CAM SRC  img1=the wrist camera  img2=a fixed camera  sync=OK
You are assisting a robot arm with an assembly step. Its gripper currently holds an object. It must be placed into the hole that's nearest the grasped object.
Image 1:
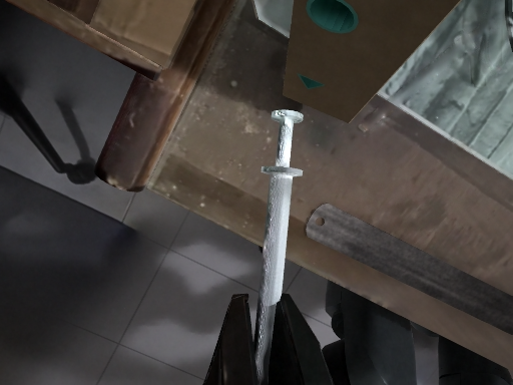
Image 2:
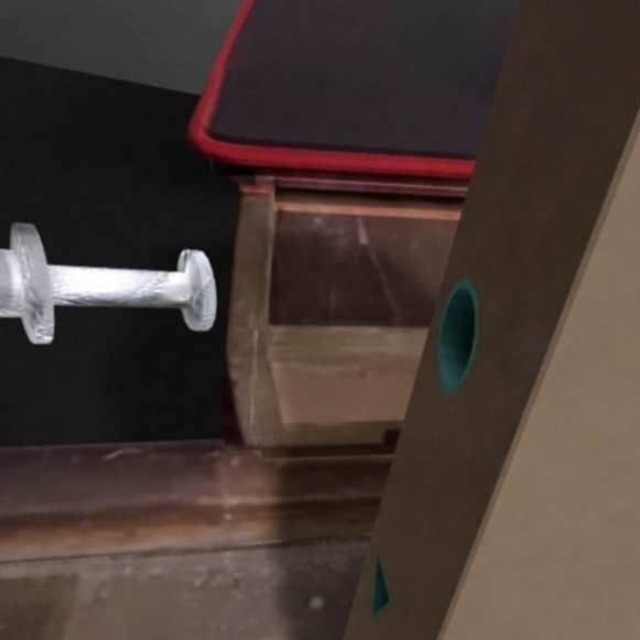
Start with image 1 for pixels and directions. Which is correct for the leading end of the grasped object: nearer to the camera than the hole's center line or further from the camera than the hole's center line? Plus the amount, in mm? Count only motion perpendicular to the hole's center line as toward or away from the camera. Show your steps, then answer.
Image 1: leading end at [287, 114], hole at [331, 15]
Image 2: leading end at [202, 291], hole at [456, 337]
Let g be the gap along the axis, d the offset away from image 1's camera, and s the offset to the right in image 1
s ≈ 0.0 mm
In image 1 it looks 29.5 mm out along the axis: 0.84 g + 0.54 d = 29.5
In image 2 it looks 0.0 mm across the axis (down is positive): 0.88 d + 0.47 s = 0.0
Solving: g = 35.1 mm, d = 0.0 mm
So: 0.0 mm
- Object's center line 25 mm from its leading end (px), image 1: [279, 193]
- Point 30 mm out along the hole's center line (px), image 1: [293, 100]
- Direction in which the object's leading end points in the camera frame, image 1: [0.10, -0.99, 0.03]
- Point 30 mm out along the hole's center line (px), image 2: [243, 298]
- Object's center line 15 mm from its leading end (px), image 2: [63, 285]
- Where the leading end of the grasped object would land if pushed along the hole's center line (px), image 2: [456, 337]
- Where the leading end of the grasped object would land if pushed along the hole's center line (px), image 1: [331, 15]
